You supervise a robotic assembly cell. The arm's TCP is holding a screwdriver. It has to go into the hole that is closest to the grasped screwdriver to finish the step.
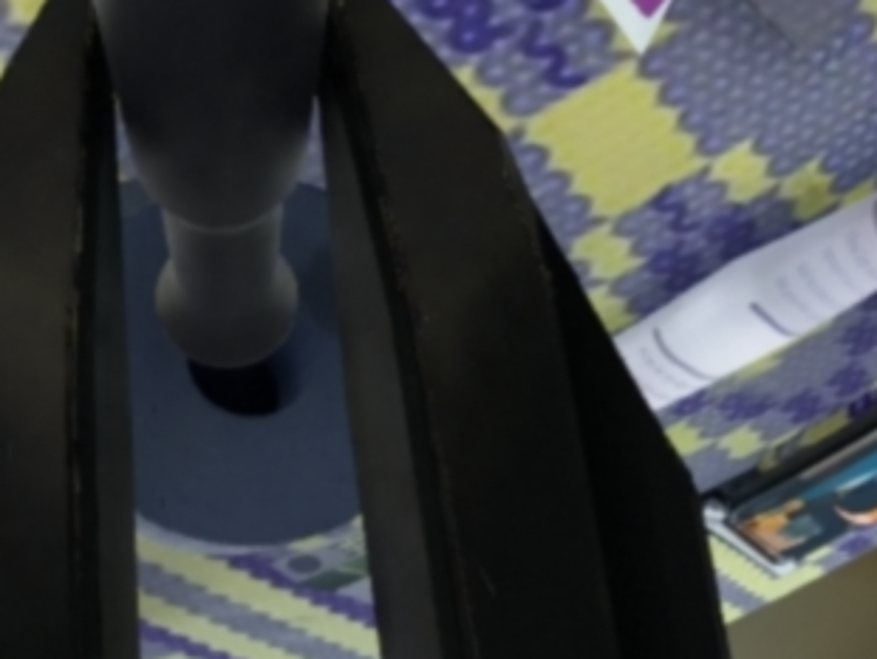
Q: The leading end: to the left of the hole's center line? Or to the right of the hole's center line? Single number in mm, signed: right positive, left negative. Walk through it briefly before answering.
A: Leading end at [227, 304], hole at [251, 356]
Gap along the axis ≈ 21.2 mm
Pushed straight in, it lands at [210, 341]
Its miss has a component of 41.4 px left
Scale that way ≈ 7.84 px/mm
Offset = 41.4 / 7.84 = 5.3 mm
Answer: -5.3
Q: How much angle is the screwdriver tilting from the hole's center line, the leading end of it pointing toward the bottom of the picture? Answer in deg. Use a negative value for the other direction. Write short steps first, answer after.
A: Leading end at [227, 304]
50 mm back along its center line: [218, 141]
If it were straight, that would be at [294, 153]
The difference has a component of 11.8 px toward the top of the picture
At about 11.95 px/mm, that's 11.8 / 11.95 = 1.0 mm
Its back end leans asin(1.0 / 50) = 1° that way, so its leading end points toward the bottom of the picture
Answer: +1
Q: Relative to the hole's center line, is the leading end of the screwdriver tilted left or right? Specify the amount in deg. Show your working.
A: Leading end at [227, 304]
50 mm back along its center line: [218, 141]
If it were straight, that would be at [294, 153]
The difference has a component of 75.0 px left
At about 13.08 px/mm, that's 75.0 / 13.08 = 5.7 mm
Its back end leans asin(5.7 / 50) = 7° that way, so its leading end points right
Answer: 7° right
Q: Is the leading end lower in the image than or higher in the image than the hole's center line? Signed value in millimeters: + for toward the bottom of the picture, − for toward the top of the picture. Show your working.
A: Leading end at [227, 304], hole at [251, 356]
Gap along the axis ≈ 21.2 mm
Pushed straight in, it lands at [210, 341]
Its miss has a component of 15.1 px toward the top of the picture
Scale that way ≈ 7.29 px/mm
Offset = 15.1 / 7.29 = 2.1 mm
Answer: -2.1
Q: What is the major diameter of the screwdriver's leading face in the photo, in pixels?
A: 140
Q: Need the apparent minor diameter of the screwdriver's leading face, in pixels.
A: 127
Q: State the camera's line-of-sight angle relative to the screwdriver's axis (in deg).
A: 15
